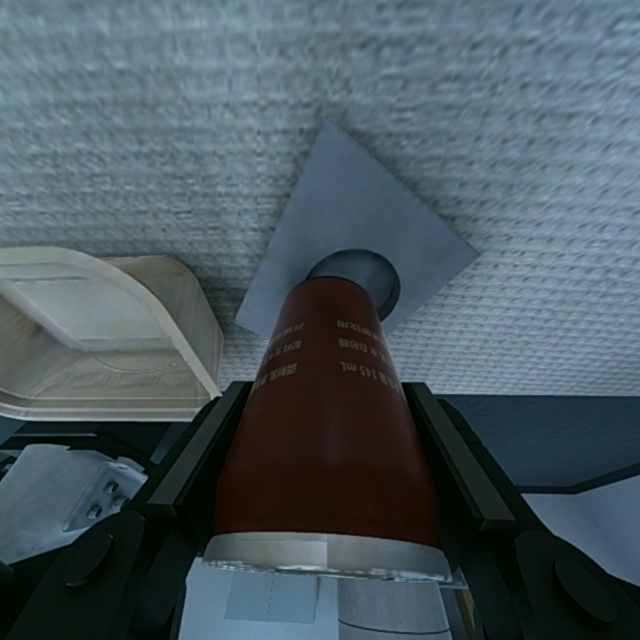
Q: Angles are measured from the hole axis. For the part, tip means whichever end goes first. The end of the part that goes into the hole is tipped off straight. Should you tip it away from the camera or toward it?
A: toward
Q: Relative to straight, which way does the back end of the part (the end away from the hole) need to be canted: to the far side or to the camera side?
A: Far side
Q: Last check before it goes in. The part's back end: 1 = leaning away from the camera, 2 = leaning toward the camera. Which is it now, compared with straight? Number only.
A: 2
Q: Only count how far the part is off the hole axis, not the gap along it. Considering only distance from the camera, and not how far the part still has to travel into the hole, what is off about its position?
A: It is too far from the camera
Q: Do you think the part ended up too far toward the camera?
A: No
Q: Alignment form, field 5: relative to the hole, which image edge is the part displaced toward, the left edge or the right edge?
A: Left edge
